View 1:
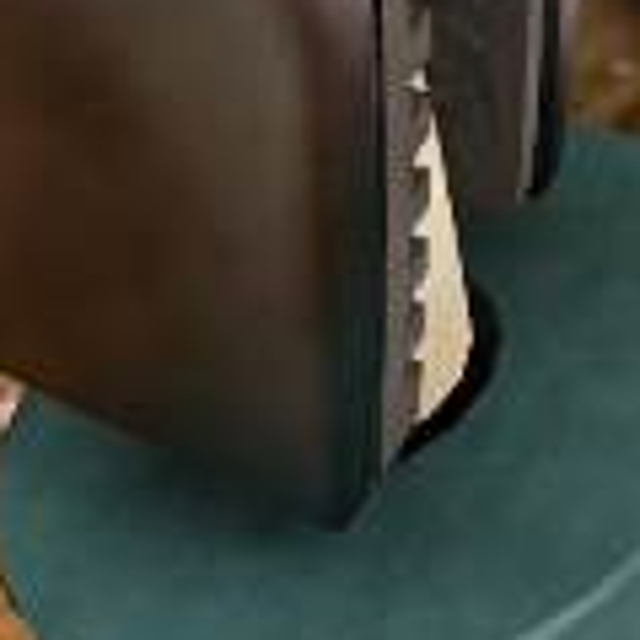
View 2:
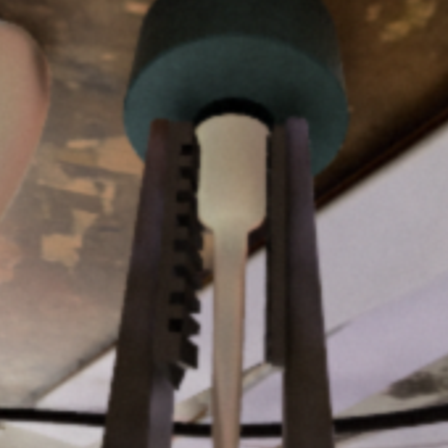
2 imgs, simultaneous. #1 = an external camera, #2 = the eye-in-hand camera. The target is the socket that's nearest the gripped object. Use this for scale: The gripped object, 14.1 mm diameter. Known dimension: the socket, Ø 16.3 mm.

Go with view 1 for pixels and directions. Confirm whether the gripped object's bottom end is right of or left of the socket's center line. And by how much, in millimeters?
left, 0.4 mm
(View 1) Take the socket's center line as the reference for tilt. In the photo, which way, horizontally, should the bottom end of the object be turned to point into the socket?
Right
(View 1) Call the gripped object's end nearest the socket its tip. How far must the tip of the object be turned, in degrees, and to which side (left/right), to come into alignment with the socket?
9 degrees, right
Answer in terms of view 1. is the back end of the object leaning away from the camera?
no
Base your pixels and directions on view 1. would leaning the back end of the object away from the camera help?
yes
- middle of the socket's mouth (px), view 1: [354, 366]
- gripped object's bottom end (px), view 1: [337, 343]
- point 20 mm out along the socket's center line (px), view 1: [217, 55]
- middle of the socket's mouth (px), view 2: [234, 129]
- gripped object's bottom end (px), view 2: [232, 135]
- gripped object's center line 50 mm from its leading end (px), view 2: [225, 410]
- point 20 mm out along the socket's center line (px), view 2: [231, 209]
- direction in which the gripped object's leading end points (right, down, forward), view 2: [0.05, -0.88, 0.47]
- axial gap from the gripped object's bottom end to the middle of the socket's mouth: 1.9 mm
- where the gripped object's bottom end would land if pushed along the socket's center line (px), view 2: [232, 128]
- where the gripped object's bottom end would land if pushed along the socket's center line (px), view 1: [348, 369]
